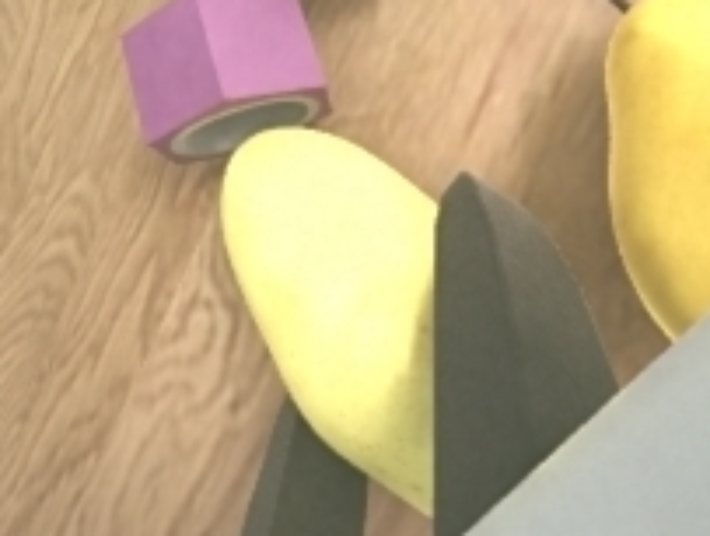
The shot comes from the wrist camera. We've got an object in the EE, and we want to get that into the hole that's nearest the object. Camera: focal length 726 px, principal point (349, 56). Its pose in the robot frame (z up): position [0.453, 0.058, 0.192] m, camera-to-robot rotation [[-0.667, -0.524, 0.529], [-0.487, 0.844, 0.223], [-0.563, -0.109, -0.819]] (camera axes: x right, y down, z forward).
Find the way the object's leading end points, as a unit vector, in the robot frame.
[0.98, -0.15, 0.12]

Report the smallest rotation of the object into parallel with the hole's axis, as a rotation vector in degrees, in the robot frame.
[4, 6, -23]

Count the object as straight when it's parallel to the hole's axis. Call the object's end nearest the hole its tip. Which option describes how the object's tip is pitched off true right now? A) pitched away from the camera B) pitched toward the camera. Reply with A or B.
A

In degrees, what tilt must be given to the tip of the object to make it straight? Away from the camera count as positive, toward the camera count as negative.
-9.6°

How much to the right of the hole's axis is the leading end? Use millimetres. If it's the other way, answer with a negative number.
-1

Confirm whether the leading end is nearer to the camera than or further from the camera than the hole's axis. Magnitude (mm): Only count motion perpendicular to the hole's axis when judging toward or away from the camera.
Hard to tell from this view: probably between 7 mm nearer and 8 mm further. A closer look or another angle would help.

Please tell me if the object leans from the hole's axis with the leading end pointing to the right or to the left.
Left

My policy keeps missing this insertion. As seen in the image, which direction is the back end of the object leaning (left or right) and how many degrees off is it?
Right, 22.2 degrees

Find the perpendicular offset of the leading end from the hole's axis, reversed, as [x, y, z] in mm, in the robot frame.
[0.8, 1.3, -3.7]

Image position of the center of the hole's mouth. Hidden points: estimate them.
(246, 127)

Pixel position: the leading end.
(247, 145)

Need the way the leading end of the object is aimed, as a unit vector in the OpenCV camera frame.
[-0.65, -0.65, 0.39]

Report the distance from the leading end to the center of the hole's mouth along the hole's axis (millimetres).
6

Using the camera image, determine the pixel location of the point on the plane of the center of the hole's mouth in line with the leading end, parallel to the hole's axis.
(241, 125)

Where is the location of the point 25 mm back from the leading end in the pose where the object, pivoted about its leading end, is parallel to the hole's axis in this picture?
(271, 232)

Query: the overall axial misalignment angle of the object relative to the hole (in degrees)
24.1
